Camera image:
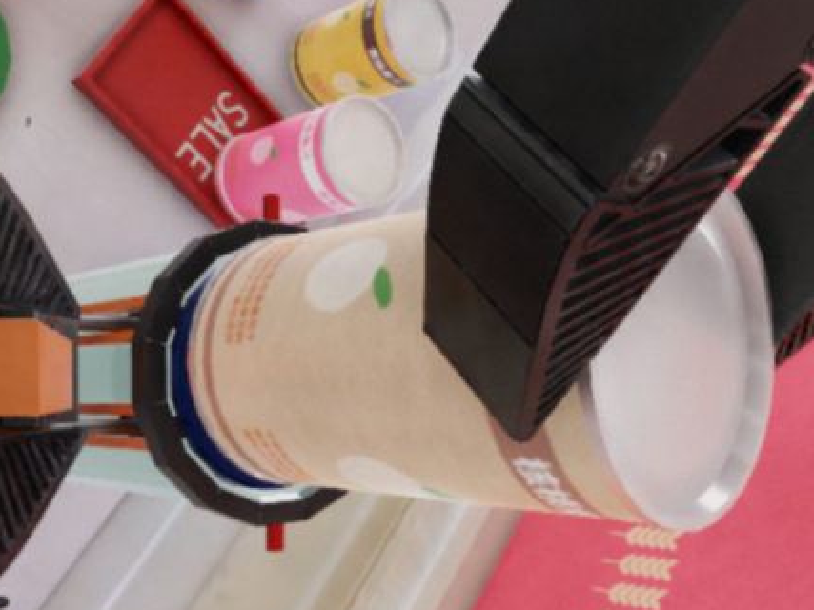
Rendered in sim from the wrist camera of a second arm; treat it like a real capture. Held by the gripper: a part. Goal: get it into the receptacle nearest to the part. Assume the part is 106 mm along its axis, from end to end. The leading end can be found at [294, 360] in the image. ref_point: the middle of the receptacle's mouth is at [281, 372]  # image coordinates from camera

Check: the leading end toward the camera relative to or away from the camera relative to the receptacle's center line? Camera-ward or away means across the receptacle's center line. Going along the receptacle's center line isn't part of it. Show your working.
Leading end at [294, 360], receptacle at [281, 372]
Gap along the axis ≈ 9.7 mm
Pushed straight in, it lands at [271, 361]
Its miss has a component of 10.1 px toward the camera
Scale that way ≈ 3.17 px/mm
Offset = 10.1 / 3.17 = 3.2 mm
Final answer: toward

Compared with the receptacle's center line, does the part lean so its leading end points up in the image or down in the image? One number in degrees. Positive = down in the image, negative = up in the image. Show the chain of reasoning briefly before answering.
Leading end at [294, 360]
50 mm back along its center line: [444, 354]
If it were straight, that would be at [442, 352]
The difference has a component of 1.9 px down in the image
At about 4.8 px/mm, that's 1.9 / 4.8 = 0.4 mm
Its back end leans asin(0.4 / 50) = 0° that way
Final answer: 0

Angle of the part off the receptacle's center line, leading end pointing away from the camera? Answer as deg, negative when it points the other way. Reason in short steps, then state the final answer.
If it were straight, the part would be seen about 38° from end-on
It's seen about 38° from end-on
Its back end leans 38 - 38 = 0°
Final answer: 0
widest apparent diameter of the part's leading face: 248 px
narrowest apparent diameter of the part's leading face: 195 px
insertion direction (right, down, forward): [-0.68, 0.01, 0.73]
